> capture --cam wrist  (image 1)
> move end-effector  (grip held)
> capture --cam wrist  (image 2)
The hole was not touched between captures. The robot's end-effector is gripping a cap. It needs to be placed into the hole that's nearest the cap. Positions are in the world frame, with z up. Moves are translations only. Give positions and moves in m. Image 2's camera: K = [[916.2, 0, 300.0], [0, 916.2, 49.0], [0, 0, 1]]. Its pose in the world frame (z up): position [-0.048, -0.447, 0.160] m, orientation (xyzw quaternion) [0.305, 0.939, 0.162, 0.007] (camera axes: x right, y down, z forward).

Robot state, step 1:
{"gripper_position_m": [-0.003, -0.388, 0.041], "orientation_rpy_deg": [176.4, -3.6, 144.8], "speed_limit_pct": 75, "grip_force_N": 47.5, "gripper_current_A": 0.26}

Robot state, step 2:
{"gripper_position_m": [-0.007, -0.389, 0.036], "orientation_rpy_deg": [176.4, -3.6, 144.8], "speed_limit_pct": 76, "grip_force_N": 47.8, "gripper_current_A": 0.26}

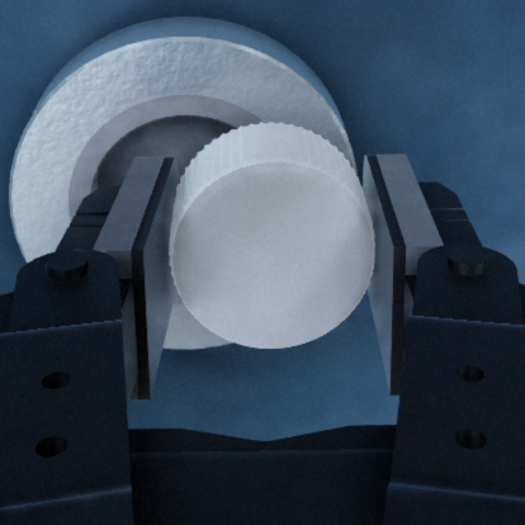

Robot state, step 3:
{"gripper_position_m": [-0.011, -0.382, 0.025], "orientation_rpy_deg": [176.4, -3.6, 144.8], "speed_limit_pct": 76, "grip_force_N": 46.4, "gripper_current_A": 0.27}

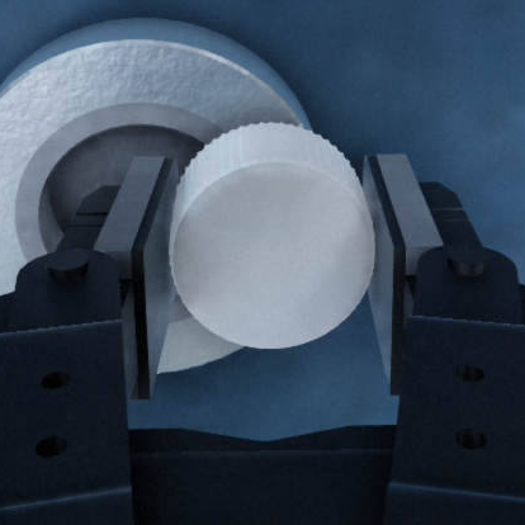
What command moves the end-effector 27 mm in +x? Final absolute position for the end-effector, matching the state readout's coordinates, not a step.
[0.016, -0.382, 0.025]
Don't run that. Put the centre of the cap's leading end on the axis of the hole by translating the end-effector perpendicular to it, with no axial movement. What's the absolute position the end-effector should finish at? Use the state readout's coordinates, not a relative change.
[0.009, -0.391, 0.025]
